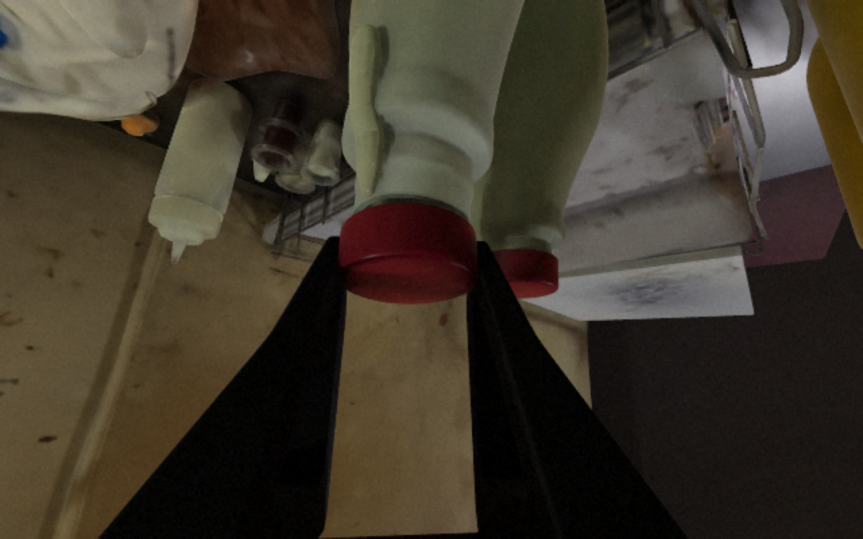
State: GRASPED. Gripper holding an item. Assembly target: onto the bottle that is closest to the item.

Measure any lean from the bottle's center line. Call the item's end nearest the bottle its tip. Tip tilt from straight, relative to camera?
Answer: 7° away from the camera.
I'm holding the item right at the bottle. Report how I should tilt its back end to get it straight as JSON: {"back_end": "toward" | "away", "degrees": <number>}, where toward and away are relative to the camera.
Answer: {"back_end": "away", "degrees": 7}
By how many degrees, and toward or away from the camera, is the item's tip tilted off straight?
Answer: 7 degrees, away from the camera.
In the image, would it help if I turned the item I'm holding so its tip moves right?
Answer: Yes
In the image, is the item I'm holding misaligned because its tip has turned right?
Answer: No
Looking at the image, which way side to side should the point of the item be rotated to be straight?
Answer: Right
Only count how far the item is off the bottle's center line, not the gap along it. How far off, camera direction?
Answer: 2 mm too far from the camera.
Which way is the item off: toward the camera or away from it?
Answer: Away from the camera, 2 mm.
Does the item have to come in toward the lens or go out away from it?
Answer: in
